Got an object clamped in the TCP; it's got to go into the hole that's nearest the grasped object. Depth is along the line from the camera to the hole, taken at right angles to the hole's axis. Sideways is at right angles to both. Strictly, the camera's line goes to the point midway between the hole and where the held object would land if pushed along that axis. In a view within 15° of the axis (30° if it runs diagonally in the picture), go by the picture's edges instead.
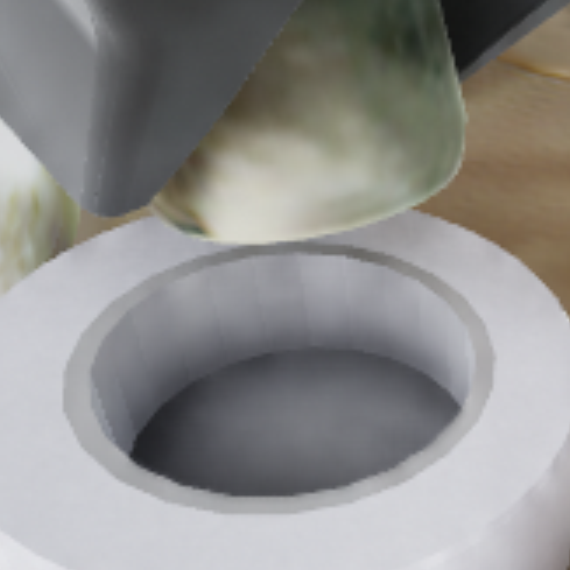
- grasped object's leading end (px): [315, 177]
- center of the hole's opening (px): [293, 362]
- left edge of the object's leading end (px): [147, 208]
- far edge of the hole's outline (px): [278, 253]
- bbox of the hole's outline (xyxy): [89, 253, 475, 497]
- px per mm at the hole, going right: 15.4
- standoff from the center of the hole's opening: 7 mm
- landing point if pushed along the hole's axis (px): [324, 246]

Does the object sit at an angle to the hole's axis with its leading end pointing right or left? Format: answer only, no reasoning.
right

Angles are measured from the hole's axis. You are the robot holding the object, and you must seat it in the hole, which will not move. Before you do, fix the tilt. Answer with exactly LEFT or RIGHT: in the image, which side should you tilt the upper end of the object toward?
RIGHT

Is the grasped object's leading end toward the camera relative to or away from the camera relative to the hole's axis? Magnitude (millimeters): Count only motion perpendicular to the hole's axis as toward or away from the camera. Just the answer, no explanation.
13 mm away

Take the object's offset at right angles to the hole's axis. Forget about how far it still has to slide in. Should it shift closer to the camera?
Yes

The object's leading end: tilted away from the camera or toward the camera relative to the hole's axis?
toward

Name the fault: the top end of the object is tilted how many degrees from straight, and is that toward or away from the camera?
14 degrees away from the camera
